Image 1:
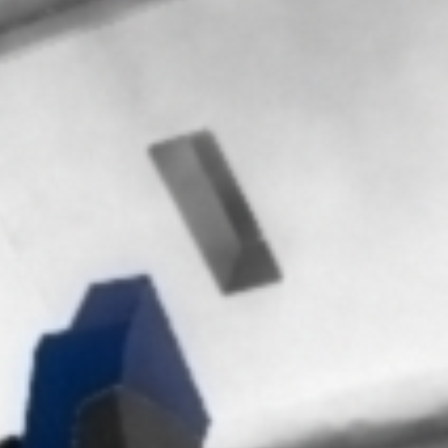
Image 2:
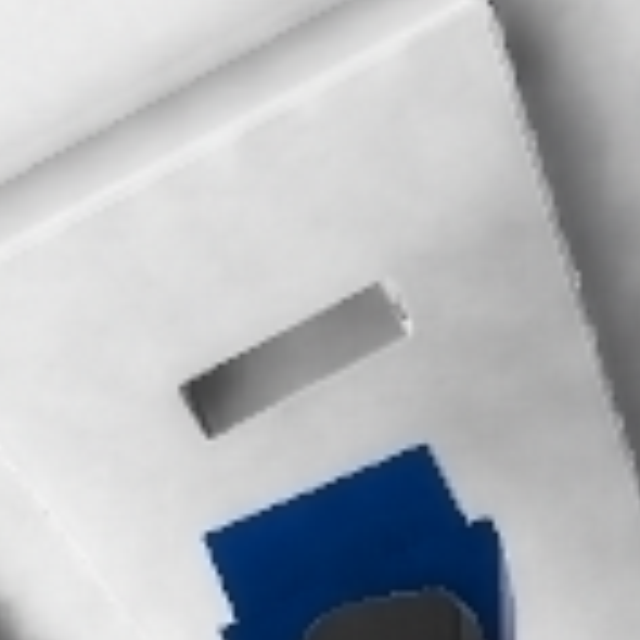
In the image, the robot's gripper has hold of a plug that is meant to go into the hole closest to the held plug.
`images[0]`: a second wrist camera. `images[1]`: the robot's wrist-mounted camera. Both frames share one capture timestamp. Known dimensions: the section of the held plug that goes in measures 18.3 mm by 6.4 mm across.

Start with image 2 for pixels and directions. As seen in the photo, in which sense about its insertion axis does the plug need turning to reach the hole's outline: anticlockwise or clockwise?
anticlockwise
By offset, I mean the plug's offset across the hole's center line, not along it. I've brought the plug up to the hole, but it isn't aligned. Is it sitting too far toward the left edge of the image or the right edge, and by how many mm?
The left edge, 3.6 mm
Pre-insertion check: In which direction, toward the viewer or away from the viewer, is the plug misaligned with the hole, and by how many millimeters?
Toward the viewer, 3.9 mm
